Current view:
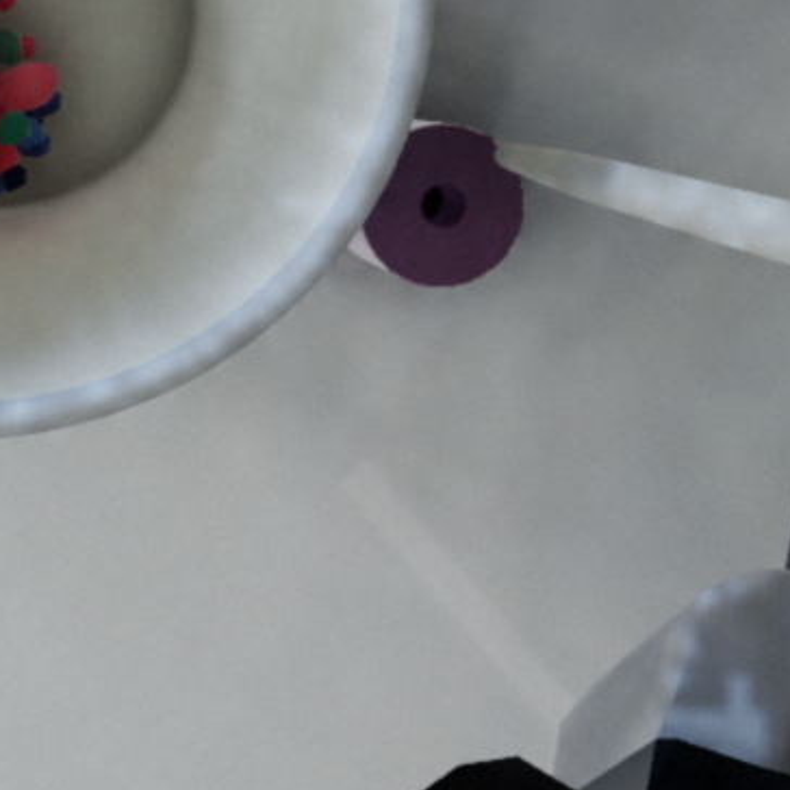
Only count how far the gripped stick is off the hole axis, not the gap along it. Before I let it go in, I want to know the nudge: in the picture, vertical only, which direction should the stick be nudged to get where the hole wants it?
Down
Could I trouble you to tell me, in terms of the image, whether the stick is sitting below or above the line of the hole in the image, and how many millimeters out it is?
Above, 7 mm
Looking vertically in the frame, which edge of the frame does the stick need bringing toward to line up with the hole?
The bottom edge
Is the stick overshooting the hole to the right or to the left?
right
